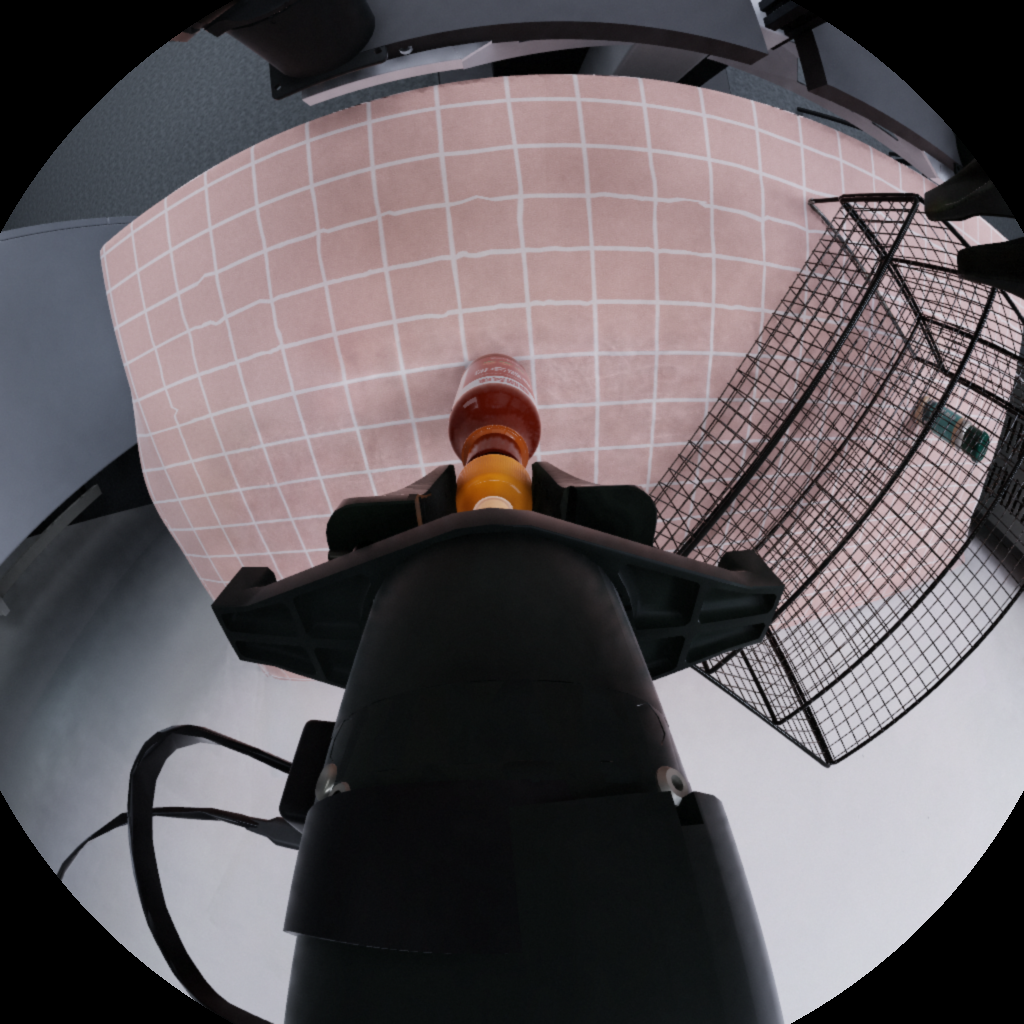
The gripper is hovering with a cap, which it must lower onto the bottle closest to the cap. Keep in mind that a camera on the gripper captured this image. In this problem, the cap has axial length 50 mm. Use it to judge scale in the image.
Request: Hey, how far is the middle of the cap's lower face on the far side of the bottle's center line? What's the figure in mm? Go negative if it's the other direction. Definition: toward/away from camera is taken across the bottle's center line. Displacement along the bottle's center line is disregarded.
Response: +4.5

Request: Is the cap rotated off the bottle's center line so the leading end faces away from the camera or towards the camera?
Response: Away

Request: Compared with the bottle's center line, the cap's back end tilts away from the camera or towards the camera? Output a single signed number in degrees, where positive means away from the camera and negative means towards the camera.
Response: -4

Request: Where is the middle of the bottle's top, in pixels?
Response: (493,474)

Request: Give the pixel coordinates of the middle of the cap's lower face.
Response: (494,489)

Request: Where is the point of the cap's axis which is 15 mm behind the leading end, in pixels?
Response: (494,505)

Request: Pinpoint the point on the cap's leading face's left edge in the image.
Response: (456,488)

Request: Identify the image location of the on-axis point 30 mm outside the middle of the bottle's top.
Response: (493,513)

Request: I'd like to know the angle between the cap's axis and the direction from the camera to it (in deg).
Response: 26 degrees

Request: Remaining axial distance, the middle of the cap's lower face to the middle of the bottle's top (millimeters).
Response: 4.5 mm

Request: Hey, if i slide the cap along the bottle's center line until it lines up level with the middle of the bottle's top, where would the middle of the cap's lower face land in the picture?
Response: (494,483)
